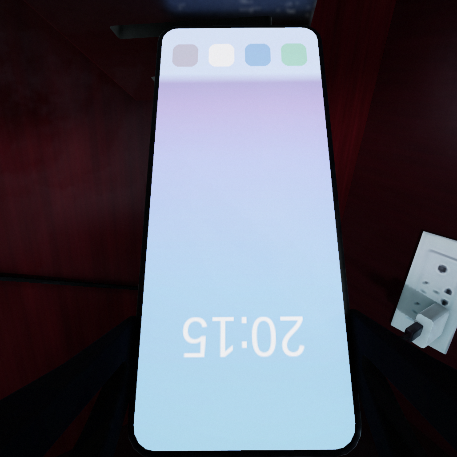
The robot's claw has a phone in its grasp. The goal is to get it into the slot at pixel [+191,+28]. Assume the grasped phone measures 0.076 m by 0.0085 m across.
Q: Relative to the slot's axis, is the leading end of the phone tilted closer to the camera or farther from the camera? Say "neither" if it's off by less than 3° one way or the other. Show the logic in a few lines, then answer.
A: If it were straight, the phone would be seen about 57° from end-on
It's seen about 45° from end-on
Its tail end leans 57 - 45 = 12° closer to the camera, so its leading end points farther from the camera
So: Farther
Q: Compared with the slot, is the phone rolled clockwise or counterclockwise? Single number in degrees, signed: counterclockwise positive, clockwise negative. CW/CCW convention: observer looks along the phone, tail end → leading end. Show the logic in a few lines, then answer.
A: Across its leading end, its midline runs from (169, 31) to (309, 30)
Matched to the slot, that would run from (171, 36) to (310, 25)
So it's rolled about 5° clockwise
So: -5
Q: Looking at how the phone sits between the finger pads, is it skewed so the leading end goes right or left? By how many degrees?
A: 0°
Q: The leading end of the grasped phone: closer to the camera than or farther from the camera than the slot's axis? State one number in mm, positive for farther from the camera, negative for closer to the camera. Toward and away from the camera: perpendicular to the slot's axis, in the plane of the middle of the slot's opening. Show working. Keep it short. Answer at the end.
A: Leading end at (239, 30), slot at (191, 28)
Gap along the axis ≈ 3.2 mm
Pushed straight in, it lands at (239, 24)
Its miss has a component of 5.3 px closer to the camera
Scale that way ≈ 1.32 px/mm
Offset = 5.3 / 1.32 = 4.0 mm
So: -4.0
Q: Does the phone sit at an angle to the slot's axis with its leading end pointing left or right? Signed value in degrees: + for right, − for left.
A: 1
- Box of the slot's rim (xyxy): [108, 15, 272, 39]
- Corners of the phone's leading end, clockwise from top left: (167, 24), (311, 23), (307, 37), (171, 38)
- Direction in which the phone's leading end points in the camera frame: [-0.01, -0.96, 0.26]
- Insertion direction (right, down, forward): [-0.01, -1.00, 0.06]
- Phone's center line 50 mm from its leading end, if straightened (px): (240, 133)
